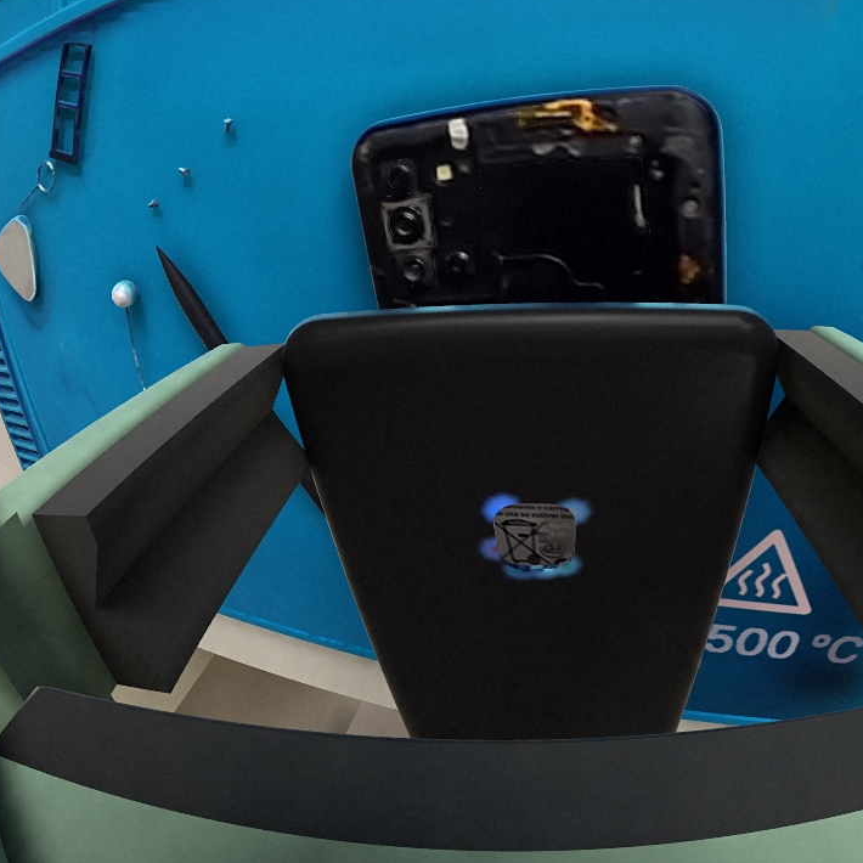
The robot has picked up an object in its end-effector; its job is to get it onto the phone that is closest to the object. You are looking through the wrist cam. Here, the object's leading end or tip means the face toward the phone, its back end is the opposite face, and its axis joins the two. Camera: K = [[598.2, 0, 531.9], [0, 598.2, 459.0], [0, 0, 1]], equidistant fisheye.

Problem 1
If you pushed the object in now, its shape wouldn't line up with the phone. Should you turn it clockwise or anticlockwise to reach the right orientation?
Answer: Turn it anticlockwise.

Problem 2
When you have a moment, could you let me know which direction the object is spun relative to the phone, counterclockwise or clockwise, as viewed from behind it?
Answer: Clockwise

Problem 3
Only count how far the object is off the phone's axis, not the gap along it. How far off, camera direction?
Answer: 26.7 mm too far from the camera.

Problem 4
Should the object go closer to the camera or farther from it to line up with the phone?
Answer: Closer

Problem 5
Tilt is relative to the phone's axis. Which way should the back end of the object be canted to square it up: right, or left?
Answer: It should be canted left.

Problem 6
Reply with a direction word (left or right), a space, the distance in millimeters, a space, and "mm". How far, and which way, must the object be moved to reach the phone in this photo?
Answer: left 8.9 mm

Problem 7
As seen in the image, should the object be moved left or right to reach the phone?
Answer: Left

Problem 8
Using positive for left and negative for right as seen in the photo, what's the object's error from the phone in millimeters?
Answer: -8.9 mm
